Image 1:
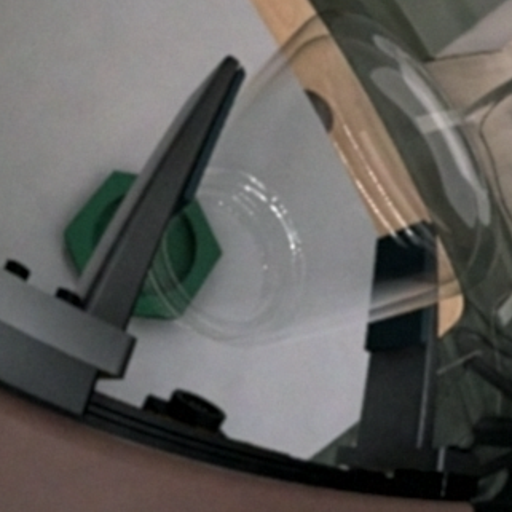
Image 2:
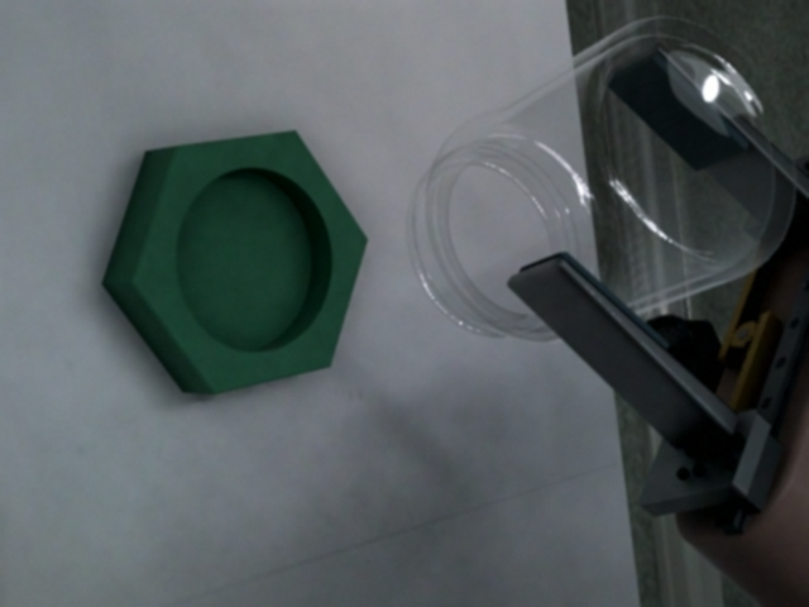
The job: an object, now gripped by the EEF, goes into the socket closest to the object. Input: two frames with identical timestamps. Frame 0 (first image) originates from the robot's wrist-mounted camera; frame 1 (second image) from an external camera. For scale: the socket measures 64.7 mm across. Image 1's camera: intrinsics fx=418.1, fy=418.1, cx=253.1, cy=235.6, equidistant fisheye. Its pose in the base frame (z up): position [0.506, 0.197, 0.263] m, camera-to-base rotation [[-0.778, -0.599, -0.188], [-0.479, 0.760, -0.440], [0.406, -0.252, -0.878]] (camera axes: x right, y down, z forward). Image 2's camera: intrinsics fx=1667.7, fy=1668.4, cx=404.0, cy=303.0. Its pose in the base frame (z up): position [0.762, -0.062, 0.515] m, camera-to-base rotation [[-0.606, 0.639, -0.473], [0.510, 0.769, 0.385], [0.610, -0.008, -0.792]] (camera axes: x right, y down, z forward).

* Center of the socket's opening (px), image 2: (256, 260)
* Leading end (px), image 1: (206, 264)
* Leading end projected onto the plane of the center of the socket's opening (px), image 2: (329, 255)
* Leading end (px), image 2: (483, 246)
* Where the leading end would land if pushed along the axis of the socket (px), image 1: (162, 291)
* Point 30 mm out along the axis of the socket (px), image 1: (154, 228)
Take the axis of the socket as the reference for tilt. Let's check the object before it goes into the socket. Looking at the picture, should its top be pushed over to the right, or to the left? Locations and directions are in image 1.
Left
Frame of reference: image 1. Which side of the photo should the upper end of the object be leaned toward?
The left.
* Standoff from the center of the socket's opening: 85.8 mm
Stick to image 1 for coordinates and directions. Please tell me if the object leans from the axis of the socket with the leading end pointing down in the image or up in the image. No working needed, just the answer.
Down
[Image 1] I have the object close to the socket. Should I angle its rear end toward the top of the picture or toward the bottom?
Bottom
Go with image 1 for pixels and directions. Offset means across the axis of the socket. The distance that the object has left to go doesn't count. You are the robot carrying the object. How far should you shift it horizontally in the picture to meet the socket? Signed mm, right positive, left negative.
-12.1 mm
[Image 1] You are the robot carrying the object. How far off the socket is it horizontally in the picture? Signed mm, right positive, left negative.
+12.1 mm
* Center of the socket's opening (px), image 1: (145, 242)
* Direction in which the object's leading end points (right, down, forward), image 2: [-0.54, 0.25, 0.80]
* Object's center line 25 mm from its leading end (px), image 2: (530, 224)
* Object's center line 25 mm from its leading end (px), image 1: (242, 242)
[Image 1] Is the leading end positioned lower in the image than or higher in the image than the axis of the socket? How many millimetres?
28.7 mm lower
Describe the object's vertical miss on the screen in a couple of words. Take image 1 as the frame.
Too far down
